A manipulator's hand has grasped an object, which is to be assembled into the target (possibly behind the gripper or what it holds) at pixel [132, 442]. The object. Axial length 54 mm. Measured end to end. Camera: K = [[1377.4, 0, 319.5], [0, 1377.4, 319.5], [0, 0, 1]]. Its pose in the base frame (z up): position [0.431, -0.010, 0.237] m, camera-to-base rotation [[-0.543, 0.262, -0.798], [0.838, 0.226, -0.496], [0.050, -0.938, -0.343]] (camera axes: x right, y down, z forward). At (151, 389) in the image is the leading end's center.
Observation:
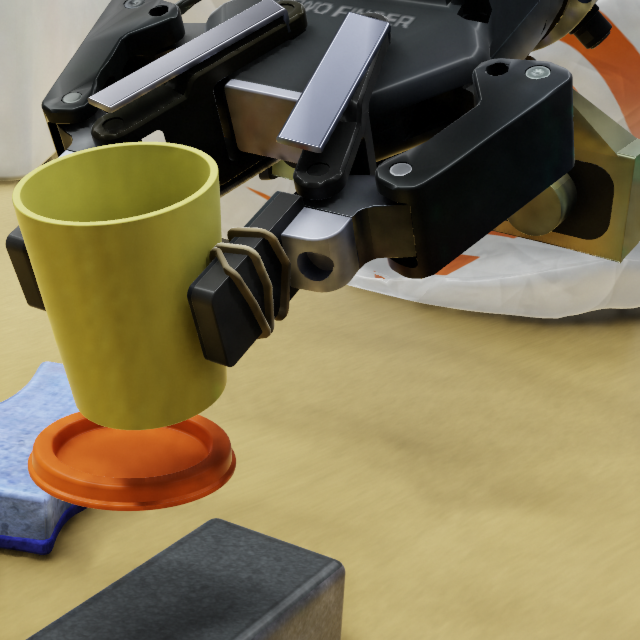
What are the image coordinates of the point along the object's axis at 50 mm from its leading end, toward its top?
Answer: (118, 196)
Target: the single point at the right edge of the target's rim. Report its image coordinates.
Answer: (211, 441)
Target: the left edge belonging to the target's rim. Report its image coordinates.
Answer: (52, 442)
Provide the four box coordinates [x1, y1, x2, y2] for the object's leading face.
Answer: [75, 350, 227, 432]
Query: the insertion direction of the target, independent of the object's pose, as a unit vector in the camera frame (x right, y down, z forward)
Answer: [-0.05, 0.94, 0.34]
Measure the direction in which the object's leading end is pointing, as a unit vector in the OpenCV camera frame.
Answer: [0.09, 0.87, 0.49]
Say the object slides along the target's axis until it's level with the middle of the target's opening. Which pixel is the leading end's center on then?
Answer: (150, 467)
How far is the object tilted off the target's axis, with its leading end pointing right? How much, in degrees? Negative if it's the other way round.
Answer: 9
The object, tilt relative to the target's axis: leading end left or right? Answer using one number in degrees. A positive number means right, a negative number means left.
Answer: 9
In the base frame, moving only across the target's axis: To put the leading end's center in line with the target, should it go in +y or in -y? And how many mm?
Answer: -y, 12 mm
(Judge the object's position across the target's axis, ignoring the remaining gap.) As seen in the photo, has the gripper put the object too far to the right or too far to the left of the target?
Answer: It has put it too far to the right.
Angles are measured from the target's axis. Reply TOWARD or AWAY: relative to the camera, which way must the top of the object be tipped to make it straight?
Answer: AWAY
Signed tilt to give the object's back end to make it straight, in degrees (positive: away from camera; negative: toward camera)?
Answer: +8°
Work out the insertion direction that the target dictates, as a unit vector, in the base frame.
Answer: [0.00, 0.00, -1.00]
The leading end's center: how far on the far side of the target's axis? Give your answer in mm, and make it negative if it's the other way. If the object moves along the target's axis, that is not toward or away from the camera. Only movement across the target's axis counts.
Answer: -14
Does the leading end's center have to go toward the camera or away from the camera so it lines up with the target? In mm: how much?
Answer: away, 14 mm
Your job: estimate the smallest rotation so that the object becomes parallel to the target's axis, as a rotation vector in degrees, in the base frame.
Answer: [-2, -12, 0]
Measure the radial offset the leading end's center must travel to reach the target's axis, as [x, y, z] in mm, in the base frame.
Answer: [-7.9, -12.4, 0.0]
